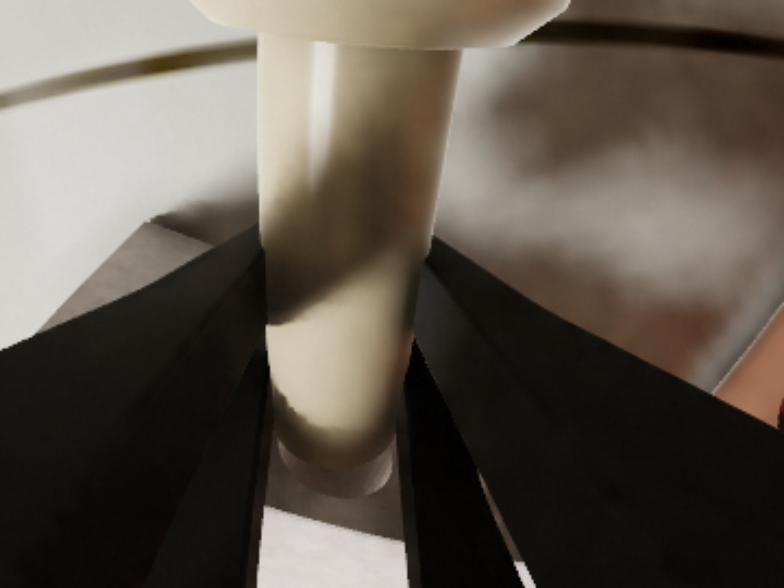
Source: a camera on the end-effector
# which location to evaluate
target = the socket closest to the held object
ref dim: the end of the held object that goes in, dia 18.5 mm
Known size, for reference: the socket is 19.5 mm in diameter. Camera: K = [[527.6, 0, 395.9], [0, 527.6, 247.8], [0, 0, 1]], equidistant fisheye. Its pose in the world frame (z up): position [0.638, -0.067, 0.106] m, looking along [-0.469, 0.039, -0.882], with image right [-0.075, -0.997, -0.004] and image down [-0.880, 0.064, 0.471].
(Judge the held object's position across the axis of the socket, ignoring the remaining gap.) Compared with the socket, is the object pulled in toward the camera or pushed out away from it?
Pulled in
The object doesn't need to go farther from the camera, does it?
Yes, it does.
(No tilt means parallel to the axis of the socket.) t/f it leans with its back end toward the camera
true
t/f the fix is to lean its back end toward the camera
false
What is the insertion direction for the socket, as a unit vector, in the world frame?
[-0.91, 0.41, 0.00]
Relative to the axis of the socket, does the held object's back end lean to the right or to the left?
Left
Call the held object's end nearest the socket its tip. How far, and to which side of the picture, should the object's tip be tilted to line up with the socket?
14° to the left
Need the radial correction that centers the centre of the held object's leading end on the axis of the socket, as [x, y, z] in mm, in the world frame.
[-1.2, -2.7, -5.4]
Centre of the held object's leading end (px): (335, 424)
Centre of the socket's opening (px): (336, 449)
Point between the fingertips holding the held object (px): (341, 262)
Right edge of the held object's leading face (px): (393, 440)
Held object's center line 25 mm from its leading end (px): (342, 277)
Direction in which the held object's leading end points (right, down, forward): [-0.11, 0.87, 0.49]
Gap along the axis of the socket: 11.6 mm
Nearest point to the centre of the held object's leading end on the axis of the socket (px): (357, 403)
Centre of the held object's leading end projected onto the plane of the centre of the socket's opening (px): (315, 469)
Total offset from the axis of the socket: 6.2 mm
